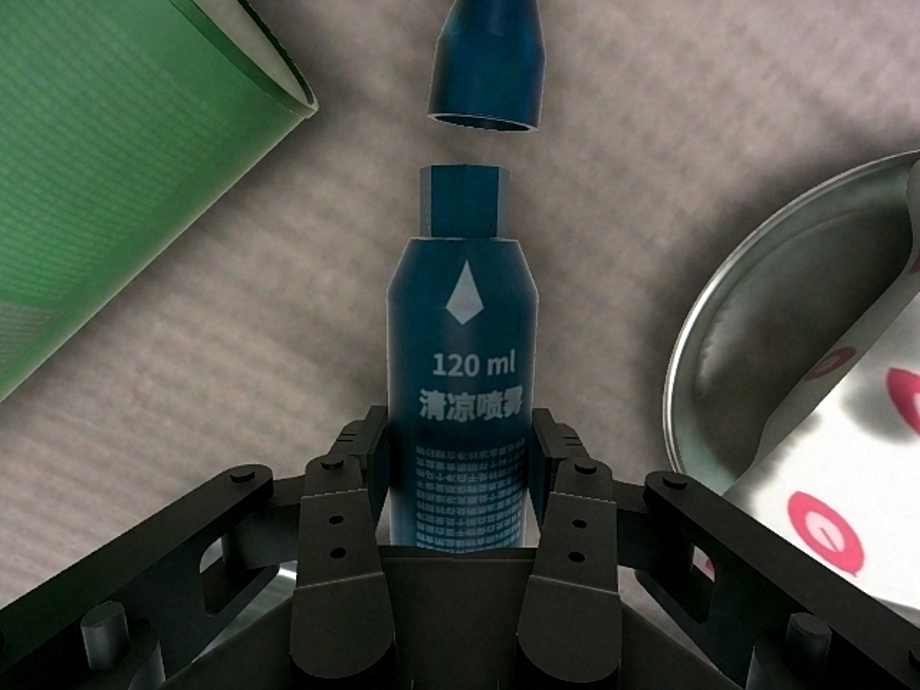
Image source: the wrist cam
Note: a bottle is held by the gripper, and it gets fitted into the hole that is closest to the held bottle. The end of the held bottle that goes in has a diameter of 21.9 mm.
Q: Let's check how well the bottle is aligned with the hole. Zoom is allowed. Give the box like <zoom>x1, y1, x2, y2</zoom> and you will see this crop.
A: <zoom>220, 0, 710, 490</zoom>
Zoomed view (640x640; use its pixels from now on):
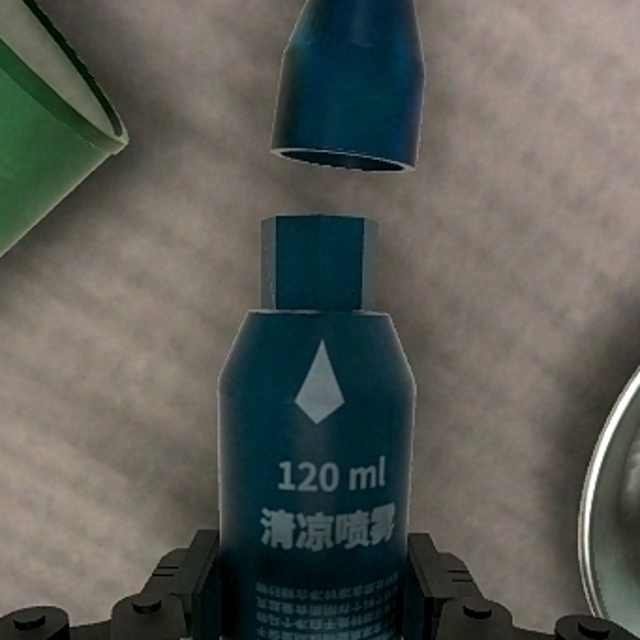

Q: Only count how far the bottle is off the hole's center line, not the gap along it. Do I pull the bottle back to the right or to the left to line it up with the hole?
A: right

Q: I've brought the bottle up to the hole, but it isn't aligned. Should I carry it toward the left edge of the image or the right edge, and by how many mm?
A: The right edge, 3 mm

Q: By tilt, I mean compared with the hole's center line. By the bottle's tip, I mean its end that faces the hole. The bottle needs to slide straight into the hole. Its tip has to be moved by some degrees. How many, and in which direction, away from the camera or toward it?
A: 5 degrees, toward the camera.

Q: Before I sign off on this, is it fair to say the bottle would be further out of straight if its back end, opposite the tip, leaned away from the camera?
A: No

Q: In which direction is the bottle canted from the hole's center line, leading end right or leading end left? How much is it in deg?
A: Left, 6°

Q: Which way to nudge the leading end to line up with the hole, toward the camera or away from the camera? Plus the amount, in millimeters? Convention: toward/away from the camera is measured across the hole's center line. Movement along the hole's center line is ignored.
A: Unclear from this view: somewhere between 5 mm toward and 10 mm away. A closer look or another angle would help.

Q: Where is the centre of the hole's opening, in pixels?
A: [342, 161]

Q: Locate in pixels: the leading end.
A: [319, 221]

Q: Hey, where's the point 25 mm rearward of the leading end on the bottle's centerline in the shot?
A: [317, 346]

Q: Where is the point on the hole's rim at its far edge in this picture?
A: [341, 167]

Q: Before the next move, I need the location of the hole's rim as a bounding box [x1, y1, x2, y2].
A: [281, 150, 405, 171]

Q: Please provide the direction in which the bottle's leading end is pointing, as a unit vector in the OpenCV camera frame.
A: [0.02, -0.97, -0.24]

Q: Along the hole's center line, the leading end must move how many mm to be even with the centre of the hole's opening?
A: 12 mm

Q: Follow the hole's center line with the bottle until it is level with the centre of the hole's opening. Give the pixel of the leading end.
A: [327, 158]
